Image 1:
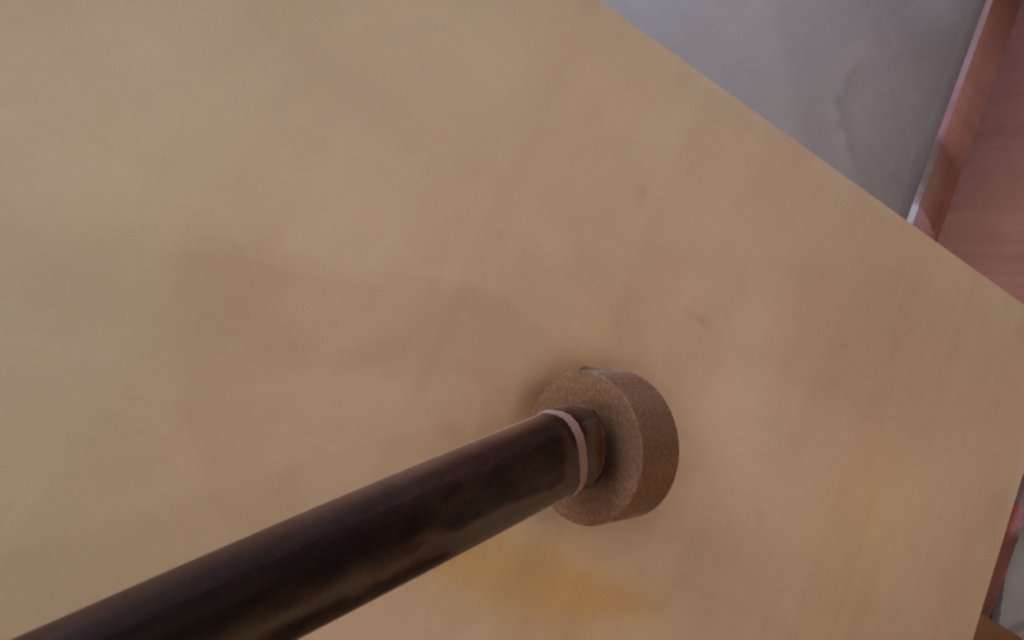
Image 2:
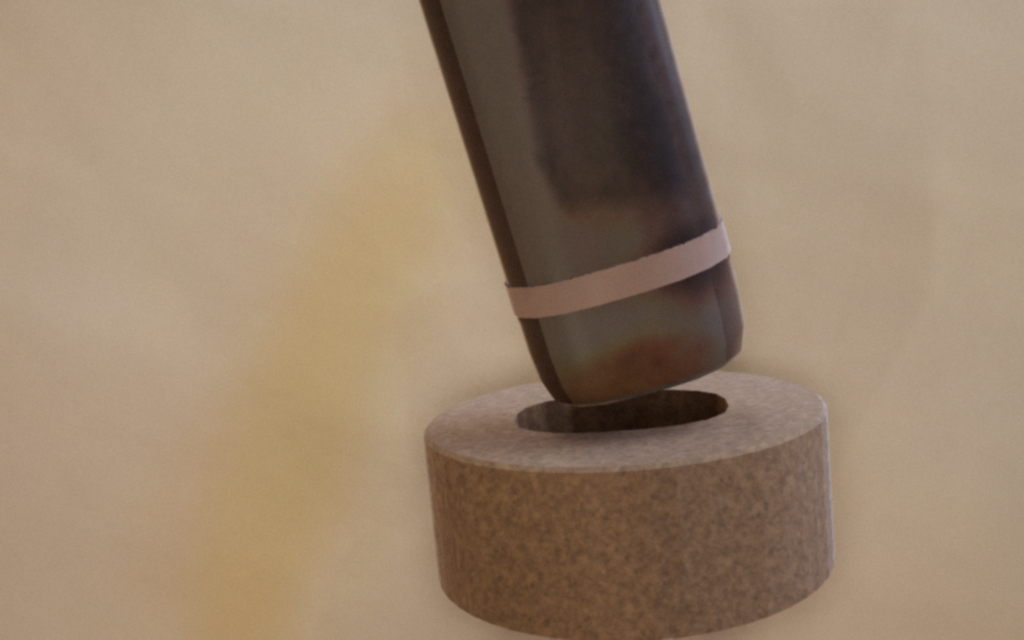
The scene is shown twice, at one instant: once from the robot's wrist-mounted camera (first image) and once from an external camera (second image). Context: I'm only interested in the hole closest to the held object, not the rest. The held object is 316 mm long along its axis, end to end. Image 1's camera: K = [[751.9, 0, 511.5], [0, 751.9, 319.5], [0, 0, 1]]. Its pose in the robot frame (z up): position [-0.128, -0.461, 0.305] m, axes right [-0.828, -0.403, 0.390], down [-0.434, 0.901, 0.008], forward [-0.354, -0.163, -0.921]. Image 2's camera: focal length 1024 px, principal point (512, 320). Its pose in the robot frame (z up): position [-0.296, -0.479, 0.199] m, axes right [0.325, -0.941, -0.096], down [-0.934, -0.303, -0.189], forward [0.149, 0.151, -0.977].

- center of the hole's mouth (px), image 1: (580, 447)
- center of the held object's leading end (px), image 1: (583, 440)
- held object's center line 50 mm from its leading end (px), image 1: (497, 482)
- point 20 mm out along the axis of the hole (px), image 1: (545, 450)
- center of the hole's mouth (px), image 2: (620, 410)
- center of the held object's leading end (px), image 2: (647, 372)
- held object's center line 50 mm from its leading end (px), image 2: (548, 34)
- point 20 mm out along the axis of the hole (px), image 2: (610, 282)
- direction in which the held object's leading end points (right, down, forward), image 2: [0.30, 0.93, 0.23]
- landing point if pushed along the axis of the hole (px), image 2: (651, 420)
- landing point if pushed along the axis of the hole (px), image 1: (596, 439)

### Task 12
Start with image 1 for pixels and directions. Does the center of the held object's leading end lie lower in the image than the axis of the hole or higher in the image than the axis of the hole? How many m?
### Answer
higher, 0.002 m

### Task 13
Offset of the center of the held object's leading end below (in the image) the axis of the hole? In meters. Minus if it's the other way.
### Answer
-0.002

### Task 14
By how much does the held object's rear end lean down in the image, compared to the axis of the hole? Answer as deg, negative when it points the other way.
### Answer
+13

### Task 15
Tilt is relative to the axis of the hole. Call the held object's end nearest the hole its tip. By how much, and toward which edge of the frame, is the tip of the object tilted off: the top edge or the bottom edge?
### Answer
13° toward the top edge

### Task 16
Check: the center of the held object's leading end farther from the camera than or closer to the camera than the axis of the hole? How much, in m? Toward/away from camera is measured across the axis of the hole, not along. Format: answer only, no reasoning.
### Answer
closer, 0.009 m

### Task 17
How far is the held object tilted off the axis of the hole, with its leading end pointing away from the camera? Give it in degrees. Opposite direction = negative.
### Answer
+4

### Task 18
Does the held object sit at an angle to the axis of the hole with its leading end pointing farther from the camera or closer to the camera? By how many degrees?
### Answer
farther, 4 deg

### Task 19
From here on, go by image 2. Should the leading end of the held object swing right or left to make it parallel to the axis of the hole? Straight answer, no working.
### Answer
left

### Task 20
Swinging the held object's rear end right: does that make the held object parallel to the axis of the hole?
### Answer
yes
